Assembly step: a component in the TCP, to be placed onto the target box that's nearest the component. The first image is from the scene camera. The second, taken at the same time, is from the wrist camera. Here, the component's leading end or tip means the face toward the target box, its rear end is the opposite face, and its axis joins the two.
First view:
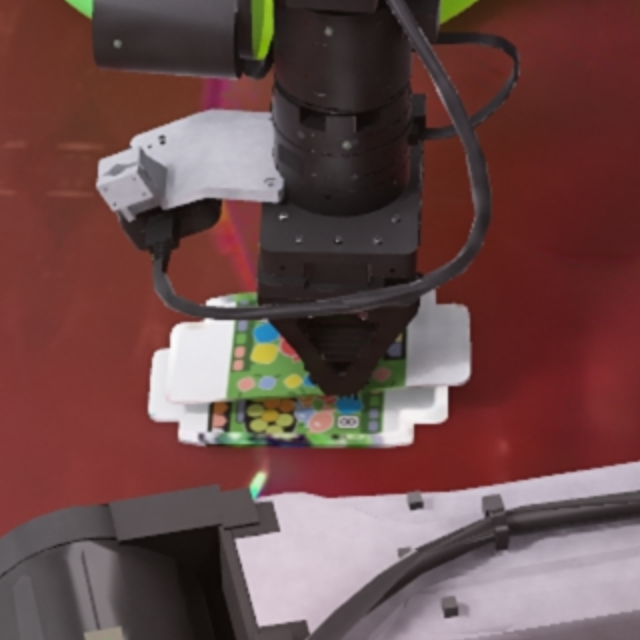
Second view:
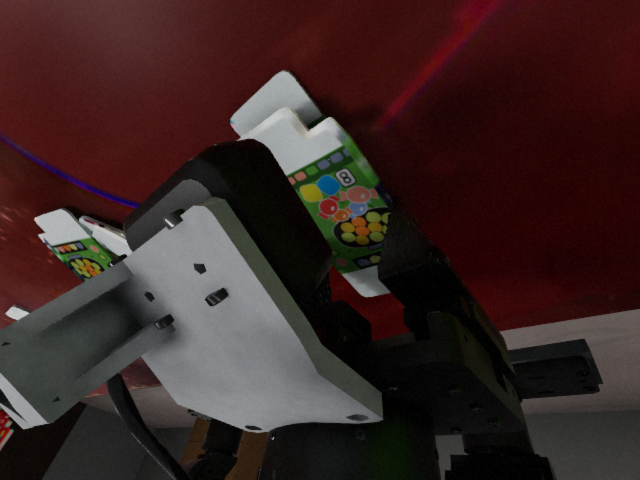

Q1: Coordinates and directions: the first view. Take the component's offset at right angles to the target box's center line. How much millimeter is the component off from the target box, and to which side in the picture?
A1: 10 mm to the right
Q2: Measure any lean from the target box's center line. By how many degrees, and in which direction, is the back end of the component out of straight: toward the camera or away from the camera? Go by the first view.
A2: 5°, toward the camera
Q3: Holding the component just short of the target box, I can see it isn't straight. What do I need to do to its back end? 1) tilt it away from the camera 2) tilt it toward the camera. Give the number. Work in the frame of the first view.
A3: 1
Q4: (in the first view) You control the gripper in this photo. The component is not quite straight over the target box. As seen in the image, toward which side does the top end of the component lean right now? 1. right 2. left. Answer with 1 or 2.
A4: 2
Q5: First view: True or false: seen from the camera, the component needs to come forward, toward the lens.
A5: True
